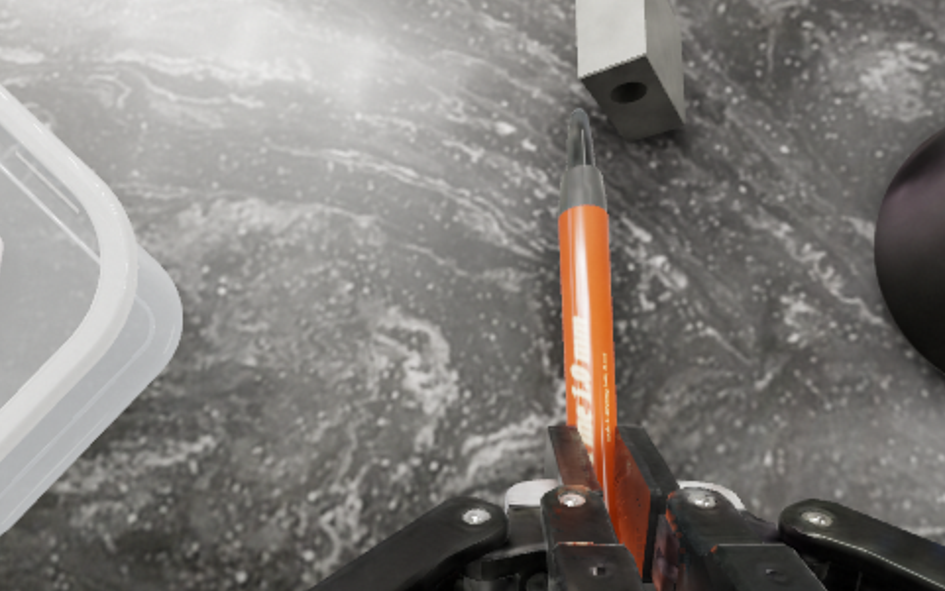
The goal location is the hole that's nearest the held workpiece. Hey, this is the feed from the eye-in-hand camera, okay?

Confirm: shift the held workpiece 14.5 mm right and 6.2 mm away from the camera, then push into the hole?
No. Tilt the held workpiece's back end 11 degrees away from the camera, pivoting on its leading end. Then make that move, and push it straight in.
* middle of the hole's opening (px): x=628, y=92
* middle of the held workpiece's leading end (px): x=578, y=110
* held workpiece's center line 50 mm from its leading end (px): x=584, y=262
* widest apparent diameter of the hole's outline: 38 px
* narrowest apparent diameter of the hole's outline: 20 px
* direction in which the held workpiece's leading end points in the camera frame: [0.02, -0.96, 0.27]
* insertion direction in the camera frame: [-0.02, -1.00, 0.09]
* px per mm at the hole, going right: 3.5
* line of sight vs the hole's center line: 60 degrees
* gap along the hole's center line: 6.6 mm
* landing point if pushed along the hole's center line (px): x=577, y=88
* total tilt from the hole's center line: 11 degrees
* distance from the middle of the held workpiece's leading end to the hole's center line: 15.8 mm
